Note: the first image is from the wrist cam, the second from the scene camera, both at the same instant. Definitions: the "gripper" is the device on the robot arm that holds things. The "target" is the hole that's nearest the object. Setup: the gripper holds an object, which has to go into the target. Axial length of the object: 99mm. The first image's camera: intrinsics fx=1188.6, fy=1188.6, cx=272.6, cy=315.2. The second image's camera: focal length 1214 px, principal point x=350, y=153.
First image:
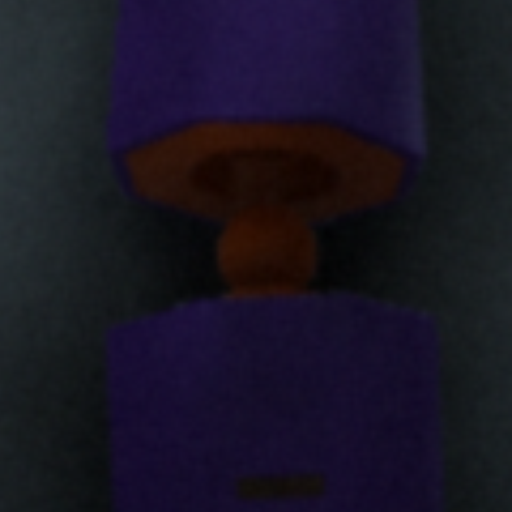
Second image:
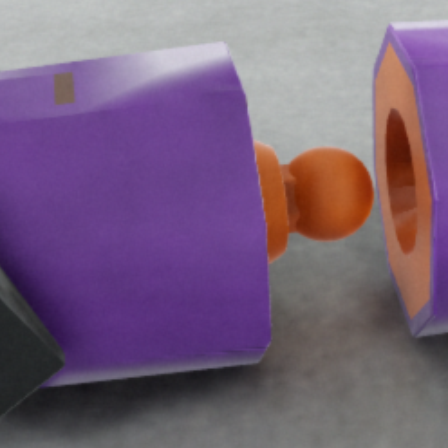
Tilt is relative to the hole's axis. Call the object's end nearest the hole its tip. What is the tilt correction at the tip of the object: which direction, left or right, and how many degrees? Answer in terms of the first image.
Right, 3.3°

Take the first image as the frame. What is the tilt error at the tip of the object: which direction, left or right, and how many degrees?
Left, 3.3°

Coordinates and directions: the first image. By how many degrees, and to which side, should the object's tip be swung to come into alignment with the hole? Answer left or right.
3.3 degrees, right
